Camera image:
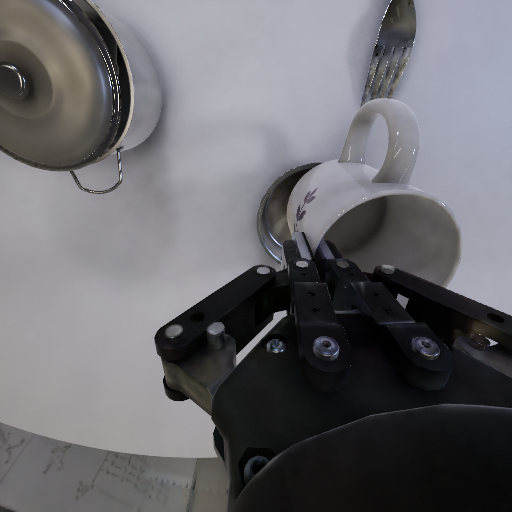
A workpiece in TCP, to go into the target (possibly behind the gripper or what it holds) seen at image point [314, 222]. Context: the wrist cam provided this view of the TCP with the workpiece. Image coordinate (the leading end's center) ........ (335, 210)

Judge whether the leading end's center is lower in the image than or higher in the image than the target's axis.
Higher
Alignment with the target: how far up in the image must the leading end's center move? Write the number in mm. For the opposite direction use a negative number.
-10.8
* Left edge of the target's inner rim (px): (259, 222)
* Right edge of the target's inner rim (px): (368, 222)
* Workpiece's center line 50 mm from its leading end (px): (355, 233)
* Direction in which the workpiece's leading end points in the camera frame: [-0.01, -0.45, 0.89]
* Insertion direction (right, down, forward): [-0.01, -0.46, 0.89]
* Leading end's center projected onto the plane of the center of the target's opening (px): (335, 210)
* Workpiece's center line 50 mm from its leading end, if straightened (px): (355, 233)
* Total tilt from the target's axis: 1°
